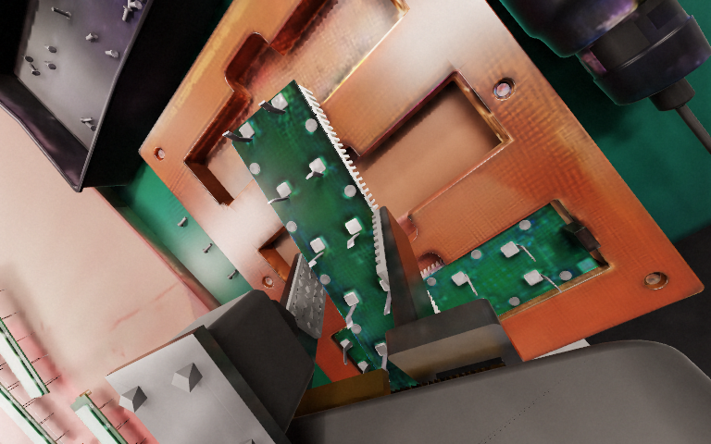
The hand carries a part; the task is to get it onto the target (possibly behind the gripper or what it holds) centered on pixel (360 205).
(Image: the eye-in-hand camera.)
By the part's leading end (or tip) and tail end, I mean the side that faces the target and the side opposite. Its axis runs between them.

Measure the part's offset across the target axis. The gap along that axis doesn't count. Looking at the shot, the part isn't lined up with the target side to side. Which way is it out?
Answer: Right
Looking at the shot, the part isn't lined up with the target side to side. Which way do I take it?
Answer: Left
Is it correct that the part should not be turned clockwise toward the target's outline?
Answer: Yes
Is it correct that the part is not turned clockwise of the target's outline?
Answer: No
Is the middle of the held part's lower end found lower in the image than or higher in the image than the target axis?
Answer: Lower
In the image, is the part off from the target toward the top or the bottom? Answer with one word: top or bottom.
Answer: bottom
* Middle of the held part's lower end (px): [357, 245]
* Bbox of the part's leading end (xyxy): [252, 92, 462, 369]
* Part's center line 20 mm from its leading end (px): [348, 259]
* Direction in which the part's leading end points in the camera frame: [0.24, -0.25, 0.94]
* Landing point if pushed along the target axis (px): [365, 234]
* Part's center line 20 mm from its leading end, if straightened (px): [348, 259]
